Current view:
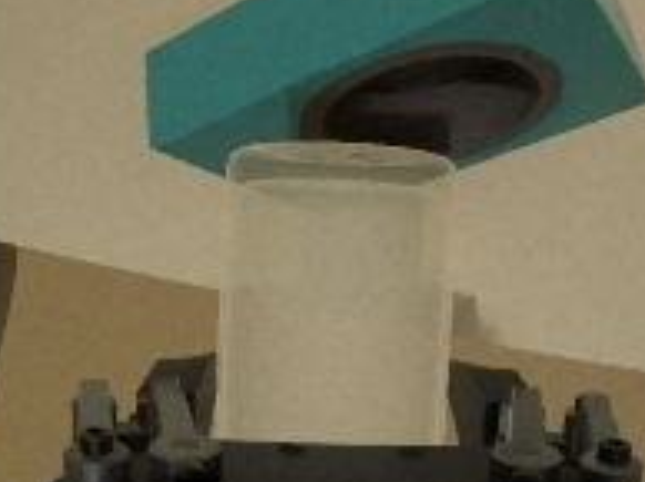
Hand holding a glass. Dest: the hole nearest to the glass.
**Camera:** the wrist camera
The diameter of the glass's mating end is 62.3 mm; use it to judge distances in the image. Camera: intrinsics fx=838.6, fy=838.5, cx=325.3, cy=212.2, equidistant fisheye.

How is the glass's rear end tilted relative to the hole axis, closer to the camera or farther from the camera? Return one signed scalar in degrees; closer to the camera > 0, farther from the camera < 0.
-17

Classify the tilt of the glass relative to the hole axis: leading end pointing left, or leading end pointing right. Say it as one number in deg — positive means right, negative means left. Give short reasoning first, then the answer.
Leading end at [343, 154]
50 mm back along its center line: [333, 339]
If it were straight, that would be at [371, 334]
The difference has a component of 42.2 px left
At about 3.82 px/mm, that's 42.2 / 3.82 = 11.0 mm
Its rear end leans asin(11.0 / 50) = 13° that way, so its leading end points right
=> +13

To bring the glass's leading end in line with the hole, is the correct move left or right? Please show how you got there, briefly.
Leading end at [343, 154], hole at [432, 113]
Gap along the axis ≈ 10.4 mm
Pushed straight in, it lands at [337, 120]
Its miss has a component of 94.6 px left
Scale that way ≈ 3.58 px/mm
Offset = 94.6 / 3.58 = 26.4 mm
=> Right

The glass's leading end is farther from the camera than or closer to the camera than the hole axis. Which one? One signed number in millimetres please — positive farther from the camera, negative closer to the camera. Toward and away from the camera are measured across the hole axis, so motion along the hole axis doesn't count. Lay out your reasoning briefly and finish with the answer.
Leading end at [343, 154], hole at [432, 113]
Gap along the axis ≈ 10.4 mm
Pushed straight in, it lands at [337, 120]
Its miss has a component of 10.4 px closer to the camera
Scale that way ≈ 1.57 px/mm
Offset = 10.4 / 1.57 = 6.6 mm
=> -6.6

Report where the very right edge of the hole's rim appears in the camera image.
[540, 94]

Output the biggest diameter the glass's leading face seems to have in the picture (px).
220

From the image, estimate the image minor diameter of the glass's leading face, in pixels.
25

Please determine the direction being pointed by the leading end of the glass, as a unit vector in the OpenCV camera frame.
[0.05, -1.00, 0.04]

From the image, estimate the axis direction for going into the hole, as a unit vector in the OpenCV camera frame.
[-0.14, -0.93, 0.34]

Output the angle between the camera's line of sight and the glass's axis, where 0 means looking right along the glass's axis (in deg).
84
